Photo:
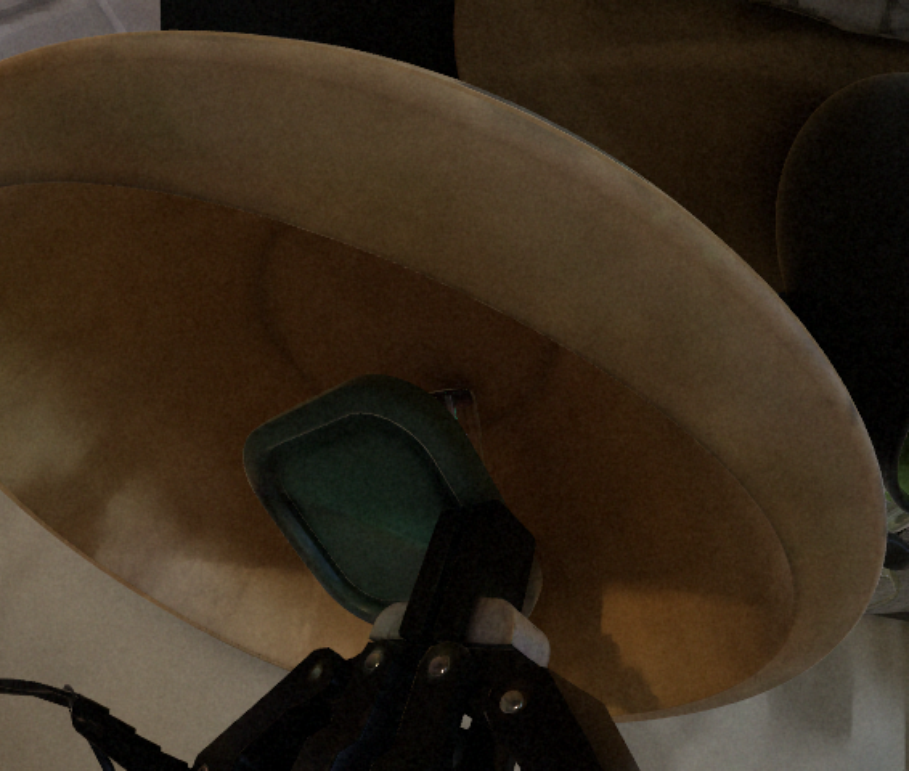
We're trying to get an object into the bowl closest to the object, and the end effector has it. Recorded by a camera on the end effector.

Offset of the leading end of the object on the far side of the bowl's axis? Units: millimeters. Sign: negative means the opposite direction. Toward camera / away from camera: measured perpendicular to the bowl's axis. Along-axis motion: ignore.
-16.8

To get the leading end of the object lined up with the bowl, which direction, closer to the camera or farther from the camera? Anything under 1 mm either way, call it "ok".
farther

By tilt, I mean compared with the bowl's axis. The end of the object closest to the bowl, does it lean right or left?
It leans right.

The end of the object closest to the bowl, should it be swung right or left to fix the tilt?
It should be swung left.

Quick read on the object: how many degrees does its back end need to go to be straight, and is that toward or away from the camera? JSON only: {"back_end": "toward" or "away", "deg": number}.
{"back_end": "away", "deg": 12}

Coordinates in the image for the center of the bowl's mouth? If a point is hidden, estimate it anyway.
[337, 468]

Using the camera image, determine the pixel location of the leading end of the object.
[383, 521]

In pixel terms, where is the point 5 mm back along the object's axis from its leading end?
[374, 531]

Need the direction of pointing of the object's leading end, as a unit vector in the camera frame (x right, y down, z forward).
[0.50, -0.44, 0.75]

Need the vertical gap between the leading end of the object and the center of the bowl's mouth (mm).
21.5 mm

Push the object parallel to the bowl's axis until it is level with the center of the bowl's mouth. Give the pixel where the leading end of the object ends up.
[401, 467]

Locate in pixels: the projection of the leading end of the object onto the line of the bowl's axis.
[317, 516]

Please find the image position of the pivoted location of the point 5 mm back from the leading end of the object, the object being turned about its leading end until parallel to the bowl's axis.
[378, 534]

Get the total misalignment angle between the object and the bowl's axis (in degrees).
21 degrees
